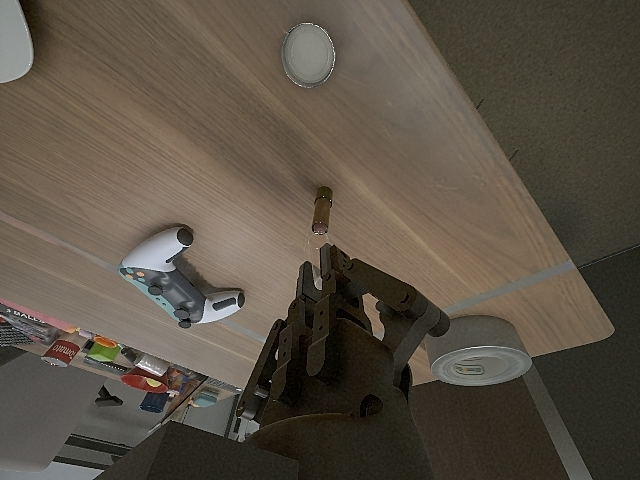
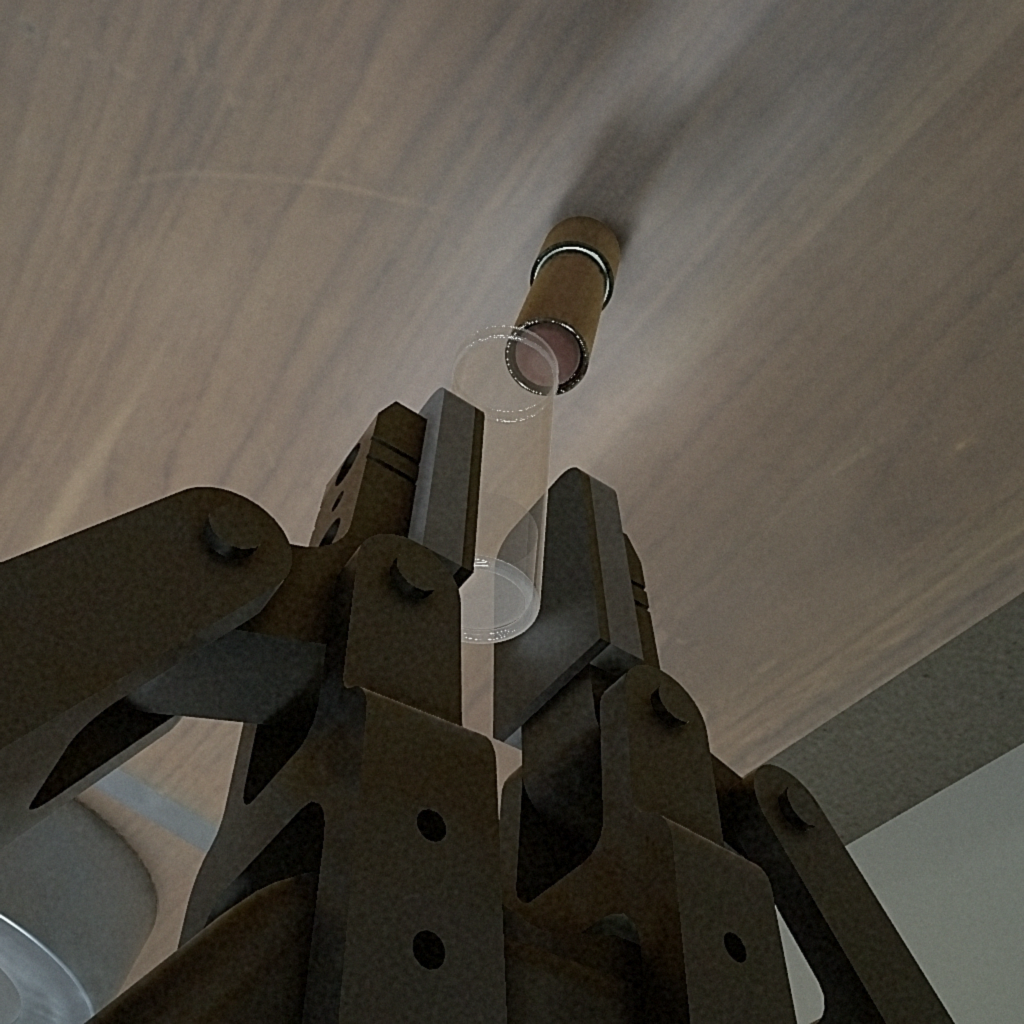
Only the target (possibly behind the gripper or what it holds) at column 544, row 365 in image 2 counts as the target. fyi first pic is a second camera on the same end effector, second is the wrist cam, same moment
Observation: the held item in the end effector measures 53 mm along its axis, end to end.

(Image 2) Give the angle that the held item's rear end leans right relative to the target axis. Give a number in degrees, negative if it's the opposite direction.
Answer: 8
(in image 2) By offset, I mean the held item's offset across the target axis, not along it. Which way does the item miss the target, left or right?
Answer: left
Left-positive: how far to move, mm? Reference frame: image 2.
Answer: -5.9 mm
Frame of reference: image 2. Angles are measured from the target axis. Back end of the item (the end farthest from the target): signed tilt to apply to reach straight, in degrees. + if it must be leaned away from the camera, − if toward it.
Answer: -9°
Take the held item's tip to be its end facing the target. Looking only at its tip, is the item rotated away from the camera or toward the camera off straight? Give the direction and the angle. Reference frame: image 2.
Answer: Toward the camera, 9°
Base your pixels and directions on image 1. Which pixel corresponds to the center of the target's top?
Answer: (319, 231)
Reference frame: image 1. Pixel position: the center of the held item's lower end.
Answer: (318, 239)
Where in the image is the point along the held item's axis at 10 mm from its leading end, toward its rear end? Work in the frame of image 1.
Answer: (319, 246)
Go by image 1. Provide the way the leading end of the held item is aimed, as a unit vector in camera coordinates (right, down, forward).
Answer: [-0.12, -0.61, 0.78]
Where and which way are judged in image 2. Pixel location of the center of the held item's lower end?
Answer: (505, 369)
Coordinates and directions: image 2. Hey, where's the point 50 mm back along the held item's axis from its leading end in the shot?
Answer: (476, 590)
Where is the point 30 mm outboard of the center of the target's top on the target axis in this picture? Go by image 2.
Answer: (516, 448)
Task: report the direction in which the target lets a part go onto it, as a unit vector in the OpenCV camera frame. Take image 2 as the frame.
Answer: [0.17, -0.54, 0.83]
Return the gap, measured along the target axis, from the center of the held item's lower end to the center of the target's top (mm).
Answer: 3.8 mm
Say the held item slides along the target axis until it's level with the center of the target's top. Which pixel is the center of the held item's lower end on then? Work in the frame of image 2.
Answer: (509, 360)
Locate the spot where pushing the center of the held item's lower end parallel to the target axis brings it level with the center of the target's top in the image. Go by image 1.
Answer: (318, 236)
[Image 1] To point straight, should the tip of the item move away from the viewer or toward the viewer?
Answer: toward
